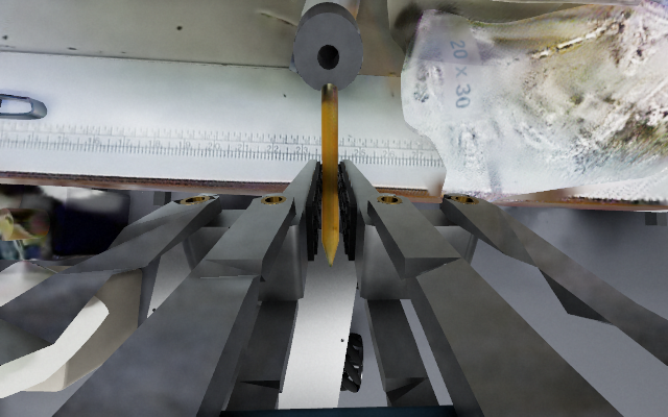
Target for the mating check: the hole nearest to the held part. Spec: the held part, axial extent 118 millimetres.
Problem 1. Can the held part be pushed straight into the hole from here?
Not yet. Swing the held part's rear end 25° toward the viewer, pivoting on its leading end. Shift the held part 9 mm toward the viewer. Then push it straight in.
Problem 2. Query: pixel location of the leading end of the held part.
(329, 88)
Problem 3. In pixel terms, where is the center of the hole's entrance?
(328, 57)
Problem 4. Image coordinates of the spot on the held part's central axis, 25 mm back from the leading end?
(329, 122)
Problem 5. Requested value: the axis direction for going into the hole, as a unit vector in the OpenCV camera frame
[-0.02, -0.83, 0.56]
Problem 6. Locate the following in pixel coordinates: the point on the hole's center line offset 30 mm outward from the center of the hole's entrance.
(328, 78)
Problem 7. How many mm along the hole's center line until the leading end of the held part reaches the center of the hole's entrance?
24 mm
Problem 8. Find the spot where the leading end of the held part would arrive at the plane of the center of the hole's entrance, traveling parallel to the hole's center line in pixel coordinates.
(329, 71)
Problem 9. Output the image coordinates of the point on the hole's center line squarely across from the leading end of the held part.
(328, 73)
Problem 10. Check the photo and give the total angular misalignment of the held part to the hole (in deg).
25
